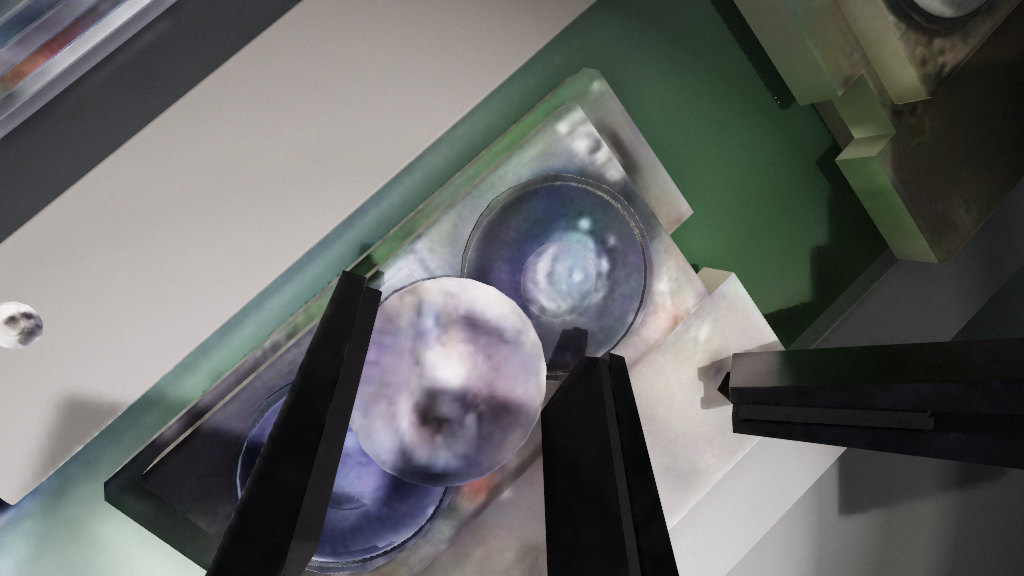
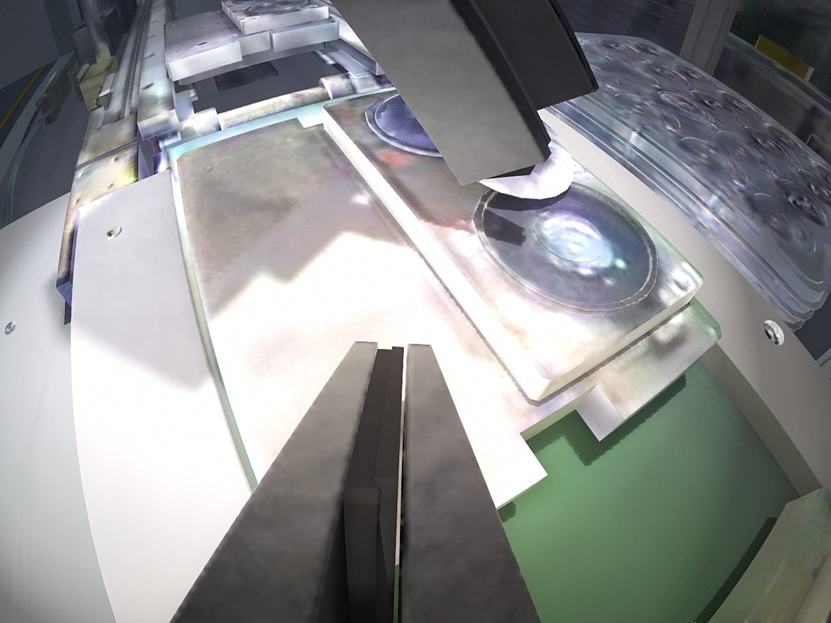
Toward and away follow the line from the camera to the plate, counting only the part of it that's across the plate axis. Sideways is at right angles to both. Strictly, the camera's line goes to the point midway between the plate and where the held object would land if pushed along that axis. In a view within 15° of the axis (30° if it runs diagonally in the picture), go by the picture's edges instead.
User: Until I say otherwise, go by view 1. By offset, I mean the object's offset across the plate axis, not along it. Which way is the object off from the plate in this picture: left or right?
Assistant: left

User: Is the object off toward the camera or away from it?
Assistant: toward

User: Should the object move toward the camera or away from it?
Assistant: away

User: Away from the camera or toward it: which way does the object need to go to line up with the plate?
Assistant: away

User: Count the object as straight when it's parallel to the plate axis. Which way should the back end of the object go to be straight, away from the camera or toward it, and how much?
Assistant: Away from the camera, 9 degrees.

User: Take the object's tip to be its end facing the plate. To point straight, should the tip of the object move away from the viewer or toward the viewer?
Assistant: toward

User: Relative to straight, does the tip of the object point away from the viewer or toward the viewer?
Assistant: away

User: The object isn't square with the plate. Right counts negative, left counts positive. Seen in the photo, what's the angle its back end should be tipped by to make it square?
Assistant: 11°
